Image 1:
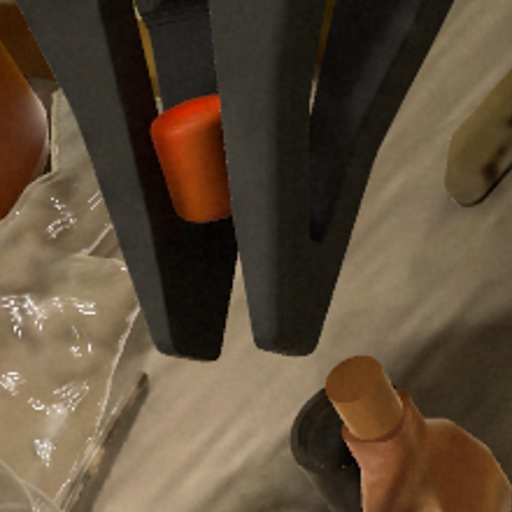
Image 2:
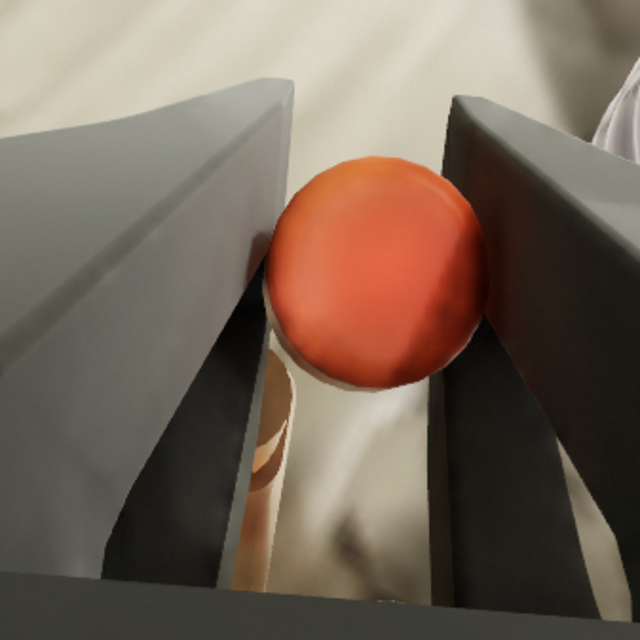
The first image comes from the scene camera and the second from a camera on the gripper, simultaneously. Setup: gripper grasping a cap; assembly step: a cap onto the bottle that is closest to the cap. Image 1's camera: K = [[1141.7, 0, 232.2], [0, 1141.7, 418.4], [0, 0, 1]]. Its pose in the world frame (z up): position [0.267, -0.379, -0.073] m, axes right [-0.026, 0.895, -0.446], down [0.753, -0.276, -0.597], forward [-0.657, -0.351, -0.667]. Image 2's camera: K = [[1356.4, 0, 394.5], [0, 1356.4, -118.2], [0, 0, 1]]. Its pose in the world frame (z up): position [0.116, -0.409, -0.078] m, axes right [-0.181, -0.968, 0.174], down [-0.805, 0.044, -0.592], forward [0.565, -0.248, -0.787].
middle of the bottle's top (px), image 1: (353, 378)
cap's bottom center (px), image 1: (222, 203)
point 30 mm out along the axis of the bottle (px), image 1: (269, 240)
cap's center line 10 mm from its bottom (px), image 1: (199, 134)
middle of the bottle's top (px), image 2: (236, 393)
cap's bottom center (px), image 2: (365, 283)
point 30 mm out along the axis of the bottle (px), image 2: (274, 259)
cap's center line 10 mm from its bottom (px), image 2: (376, 271)
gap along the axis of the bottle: 35.4 mm
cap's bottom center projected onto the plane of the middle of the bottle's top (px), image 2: (297, 438)
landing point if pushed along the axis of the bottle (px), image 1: (324, 367)
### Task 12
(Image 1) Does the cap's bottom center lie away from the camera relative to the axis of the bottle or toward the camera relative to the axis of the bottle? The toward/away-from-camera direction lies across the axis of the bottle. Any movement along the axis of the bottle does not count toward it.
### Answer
away
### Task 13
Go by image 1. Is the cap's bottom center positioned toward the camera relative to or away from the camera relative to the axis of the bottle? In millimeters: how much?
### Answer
away, 5.5 mm
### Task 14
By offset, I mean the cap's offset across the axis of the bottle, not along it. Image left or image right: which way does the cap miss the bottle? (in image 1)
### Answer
Image left
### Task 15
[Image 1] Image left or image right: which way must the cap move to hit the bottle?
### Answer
Image right
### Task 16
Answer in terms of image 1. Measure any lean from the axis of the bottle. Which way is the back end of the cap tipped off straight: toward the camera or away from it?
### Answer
The back end is tipped away from the camera.
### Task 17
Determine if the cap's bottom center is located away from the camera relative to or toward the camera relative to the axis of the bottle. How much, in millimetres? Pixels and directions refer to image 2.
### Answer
toward, 1.6 mm
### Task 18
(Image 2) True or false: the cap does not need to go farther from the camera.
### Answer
False
